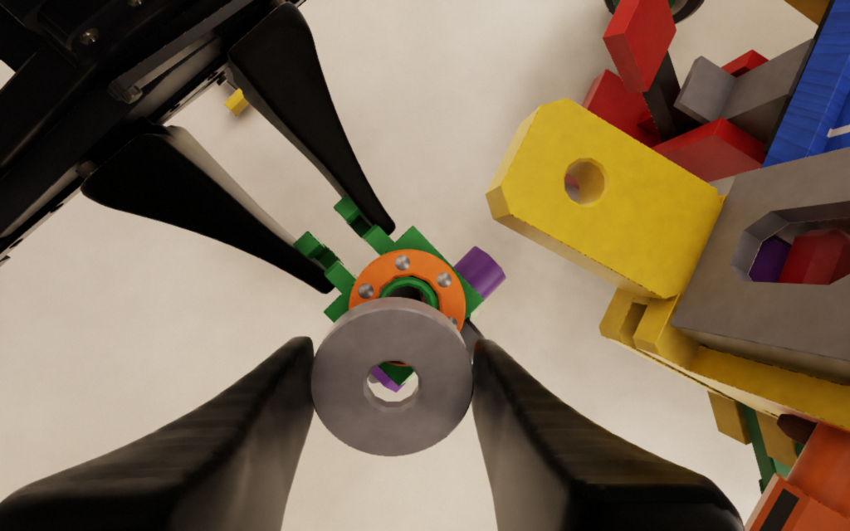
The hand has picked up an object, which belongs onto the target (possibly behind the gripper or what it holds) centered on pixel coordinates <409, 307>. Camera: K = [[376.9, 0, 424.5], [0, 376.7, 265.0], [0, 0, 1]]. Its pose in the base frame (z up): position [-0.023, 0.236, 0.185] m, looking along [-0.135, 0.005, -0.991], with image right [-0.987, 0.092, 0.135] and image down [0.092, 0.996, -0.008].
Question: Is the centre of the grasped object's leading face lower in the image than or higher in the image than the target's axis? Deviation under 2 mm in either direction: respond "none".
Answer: lower

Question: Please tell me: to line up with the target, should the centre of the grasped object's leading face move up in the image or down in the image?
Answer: up

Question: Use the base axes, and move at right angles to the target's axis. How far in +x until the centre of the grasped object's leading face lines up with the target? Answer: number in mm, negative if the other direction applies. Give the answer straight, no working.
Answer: -7.2

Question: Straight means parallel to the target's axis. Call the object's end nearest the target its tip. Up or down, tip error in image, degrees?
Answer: Up 13°

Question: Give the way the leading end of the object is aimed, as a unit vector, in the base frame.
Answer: [-0.10, -0.21, -0.97]

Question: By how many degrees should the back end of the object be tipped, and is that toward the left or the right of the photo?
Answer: 4°, toward the right.

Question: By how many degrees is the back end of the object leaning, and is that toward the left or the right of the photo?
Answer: 4°, toward the left.

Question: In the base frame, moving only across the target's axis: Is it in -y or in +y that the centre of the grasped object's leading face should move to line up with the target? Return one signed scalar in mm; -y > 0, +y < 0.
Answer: 17.4

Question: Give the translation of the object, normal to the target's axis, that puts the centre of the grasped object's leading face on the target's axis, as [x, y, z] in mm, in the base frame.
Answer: [-7.2, -17.4, 0.0]

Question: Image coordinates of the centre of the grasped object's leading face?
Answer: x=393, y=368

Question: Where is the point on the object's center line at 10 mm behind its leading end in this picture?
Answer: x=392, y=385

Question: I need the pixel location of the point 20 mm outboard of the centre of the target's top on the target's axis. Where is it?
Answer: x=415, y=315

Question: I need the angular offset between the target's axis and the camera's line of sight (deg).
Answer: 8 deg

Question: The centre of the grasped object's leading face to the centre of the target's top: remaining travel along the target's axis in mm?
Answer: Can't tell exactly when looking along the axis: roughly 3 to 16 mm. A side view would help.

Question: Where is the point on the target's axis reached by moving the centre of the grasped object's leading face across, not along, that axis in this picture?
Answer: x=411, y=310

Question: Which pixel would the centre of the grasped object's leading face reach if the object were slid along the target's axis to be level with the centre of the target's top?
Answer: x=392, y=361

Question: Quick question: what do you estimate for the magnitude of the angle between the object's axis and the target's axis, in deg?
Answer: 13 deg
